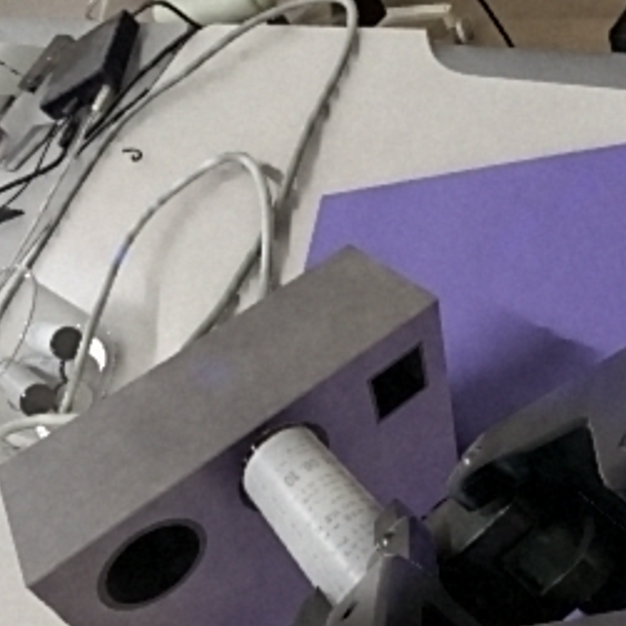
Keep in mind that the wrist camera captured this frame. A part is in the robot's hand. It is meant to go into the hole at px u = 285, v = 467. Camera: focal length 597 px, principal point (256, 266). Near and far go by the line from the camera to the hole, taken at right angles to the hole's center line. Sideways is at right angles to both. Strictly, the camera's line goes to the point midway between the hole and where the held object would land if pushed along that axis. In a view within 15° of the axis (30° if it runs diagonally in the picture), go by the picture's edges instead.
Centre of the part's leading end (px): (274, 454)
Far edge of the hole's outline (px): (302, 487)
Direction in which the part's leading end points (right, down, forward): [-0.51, -0.40, 0.76]
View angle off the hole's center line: 56°
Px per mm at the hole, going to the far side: 1.9
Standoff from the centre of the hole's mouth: 5.5 mm
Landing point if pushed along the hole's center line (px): (263, 442)
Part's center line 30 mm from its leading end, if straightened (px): (339, 534)

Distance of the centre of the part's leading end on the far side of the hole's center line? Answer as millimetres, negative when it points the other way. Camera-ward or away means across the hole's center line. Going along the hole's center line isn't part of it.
-16.3

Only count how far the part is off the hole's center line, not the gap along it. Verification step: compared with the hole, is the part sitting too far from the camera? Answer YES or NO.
NO
